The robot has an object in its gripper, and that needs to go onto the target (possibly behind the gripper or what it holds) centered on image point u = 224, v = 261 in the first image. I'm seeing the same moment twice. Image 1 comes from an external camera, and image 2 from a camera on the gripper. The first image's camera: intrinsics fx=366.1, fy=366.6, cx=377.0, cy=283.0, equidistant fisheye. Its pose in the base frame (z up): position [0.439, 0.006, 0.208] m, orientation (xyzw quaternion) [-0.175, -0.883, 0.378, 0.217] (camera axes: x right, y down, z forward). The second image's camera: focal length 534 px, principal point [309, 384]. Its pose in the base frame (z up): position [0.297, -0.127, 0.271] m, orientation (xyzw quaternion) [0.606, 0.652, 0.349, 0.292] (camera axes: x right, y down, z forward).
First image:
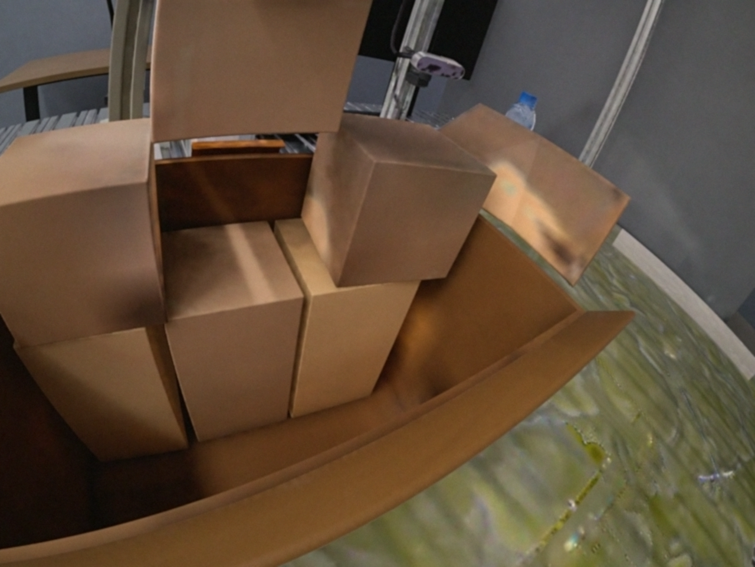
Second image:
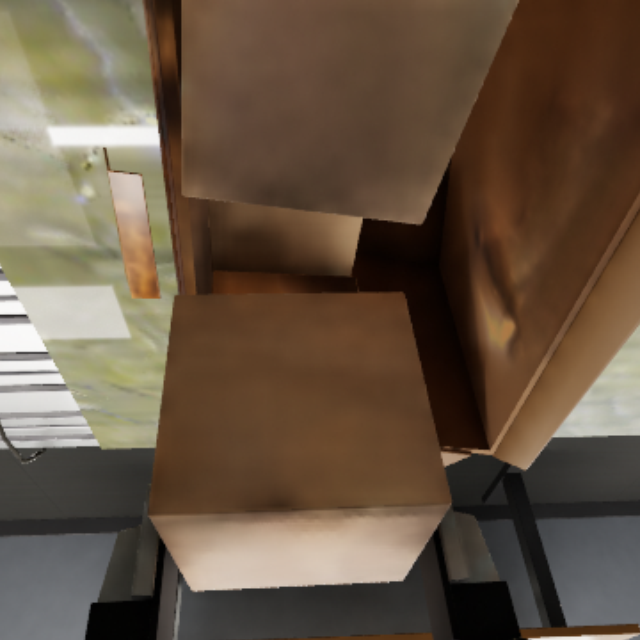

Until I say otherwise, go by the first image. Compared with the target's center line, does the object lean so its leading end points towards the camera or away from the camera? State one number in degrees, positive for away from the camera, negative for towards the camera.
1

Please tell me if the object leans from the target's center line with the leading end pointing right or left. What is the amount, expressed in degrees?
Right, 1°

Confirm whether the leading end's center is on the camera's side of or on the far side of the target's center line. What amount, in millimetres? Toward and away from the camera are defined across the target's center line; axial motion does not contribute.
0 mm

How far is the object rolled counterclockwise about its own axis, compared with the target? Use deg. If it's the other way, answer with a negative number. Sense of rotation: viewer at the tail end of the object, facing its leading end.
3

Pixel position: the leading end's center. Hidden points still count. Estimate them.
[230, 106]

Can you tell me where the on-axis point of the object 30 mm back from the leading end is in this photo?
[242, 18]

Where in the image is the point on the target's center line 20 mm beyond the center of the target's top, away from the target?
[224, 221]

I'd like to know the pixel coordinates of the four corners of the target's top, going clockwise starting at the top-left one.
[159, 231], [267, 219], [305, 296], [167, 320]

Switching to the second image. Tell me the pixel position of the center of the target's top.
[286, 215]

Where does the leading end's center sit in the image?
[290, 359]

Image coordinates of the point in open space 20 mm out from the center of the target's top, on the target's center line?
[287, 252]

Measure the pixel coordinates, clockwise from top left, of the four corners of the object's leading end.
[173, 293], [407, 290], [376, 407], [201, 411]

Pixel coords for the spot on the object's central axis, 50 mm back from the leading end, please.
[298, 527]

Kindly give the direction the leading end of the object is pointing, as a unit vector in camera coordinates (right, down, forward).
[-0.06, -0.82, 0.57]

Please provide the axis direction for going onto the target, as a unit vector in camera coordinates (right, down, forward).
[-0.04, -0.81, 0.59]

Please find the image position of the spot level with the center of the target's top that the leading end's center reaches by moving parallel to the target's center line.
[286, 216]

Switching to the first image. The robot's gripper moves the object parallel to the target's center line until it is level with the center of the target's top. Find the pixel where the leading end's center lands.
[224, 261]
